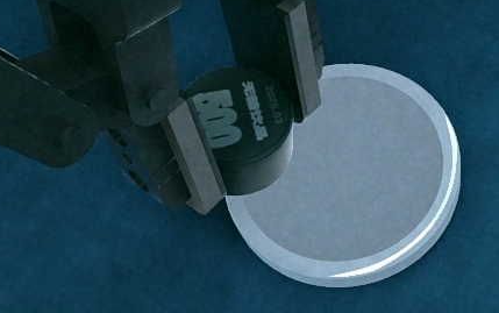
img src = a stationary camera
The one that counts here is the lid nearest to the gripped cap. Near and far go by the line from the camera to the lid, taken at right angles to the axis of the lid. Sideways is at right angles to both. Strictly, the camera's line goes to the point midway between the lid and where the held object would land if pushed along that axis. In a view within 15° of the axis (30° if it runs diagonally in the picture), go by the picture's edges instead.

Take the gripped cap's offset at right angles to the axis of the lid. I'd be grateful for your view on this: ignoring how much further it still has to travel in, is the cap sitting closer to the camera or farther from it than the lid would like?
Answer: farther
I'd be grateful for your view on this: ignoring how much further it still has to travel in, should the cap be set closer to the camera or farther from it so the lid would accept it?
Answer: closer
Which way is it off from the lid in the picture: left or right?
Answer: Left
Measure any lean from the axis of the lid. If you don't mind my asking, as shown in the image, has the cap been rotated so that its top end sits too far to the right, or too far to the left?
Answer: Its top end sits 11° too far to the right.
